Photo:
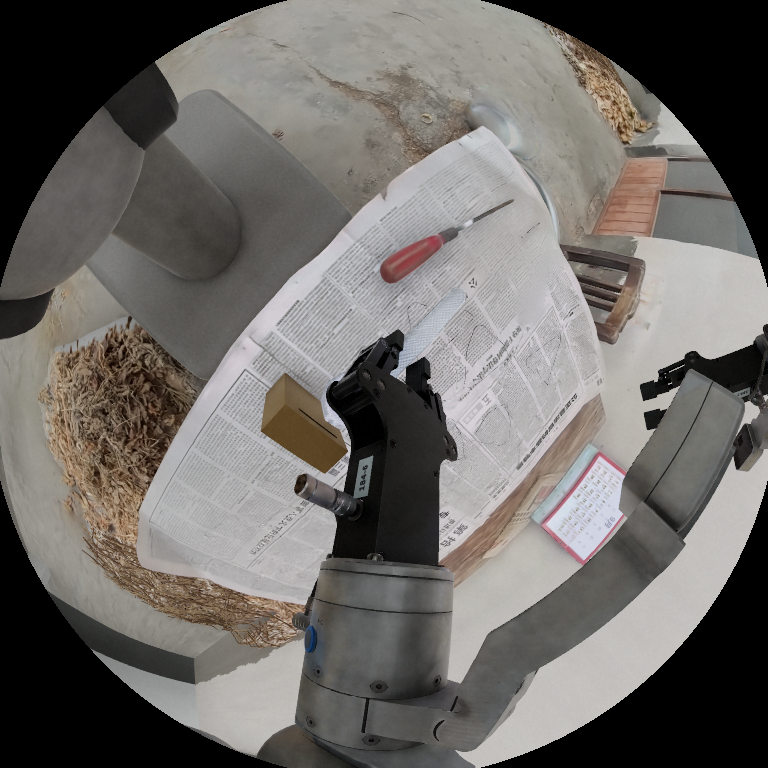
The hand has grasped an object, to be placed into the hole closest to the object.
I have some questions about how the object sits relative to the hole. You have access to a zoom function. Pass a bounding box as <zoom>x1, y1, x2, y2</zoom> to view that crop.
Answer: <zoom>280, 250, 510, 480</zoom>
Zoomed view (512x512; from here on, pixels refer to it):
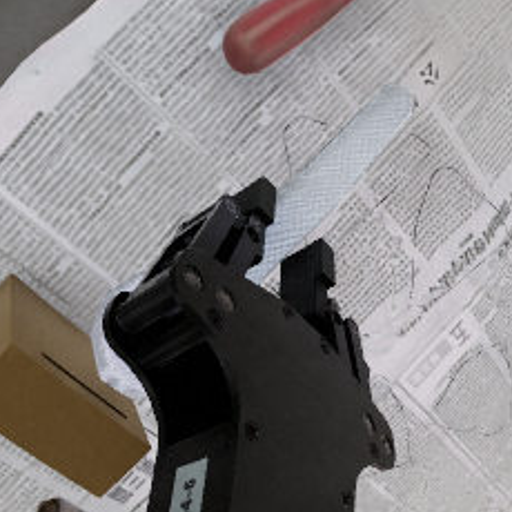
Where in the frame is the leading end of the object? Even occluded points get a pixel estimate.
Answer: [113, 387]
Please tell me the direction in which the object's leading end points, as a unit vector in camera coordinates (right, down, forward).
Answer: [-0.71, 0.70, 0.12]
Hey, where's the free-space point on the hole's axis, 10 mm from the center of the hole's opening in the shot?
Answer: [103, 368]
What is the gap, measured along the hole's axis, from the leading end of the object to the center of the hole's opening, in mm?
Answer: 9.3 mm
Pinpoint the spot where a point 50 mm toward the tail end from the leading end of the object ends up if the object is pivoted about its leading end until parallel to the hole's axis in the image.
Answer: [212, 288]
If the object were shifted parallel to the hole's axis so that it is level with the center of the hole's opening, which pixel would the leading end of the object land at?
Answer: [95, 405]
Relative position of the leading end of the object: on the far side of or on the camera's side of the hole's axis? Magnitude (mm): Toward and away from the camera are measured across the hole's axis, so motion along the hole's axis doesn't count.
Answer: Unclear from this view: probably between 13.0 mm to the camera's side and 0.0 mm. I'd look again from closer, or from another side.
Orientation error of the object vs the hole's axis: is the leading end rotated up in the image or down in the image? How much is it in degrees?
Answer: 0 degrees
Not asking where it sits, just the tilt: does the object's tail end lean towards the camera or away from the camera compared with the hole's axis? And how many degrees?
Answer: Towards, 6 degrees
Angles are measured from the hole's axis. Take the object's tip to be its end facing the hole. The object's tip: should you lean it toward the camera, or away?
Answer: toward
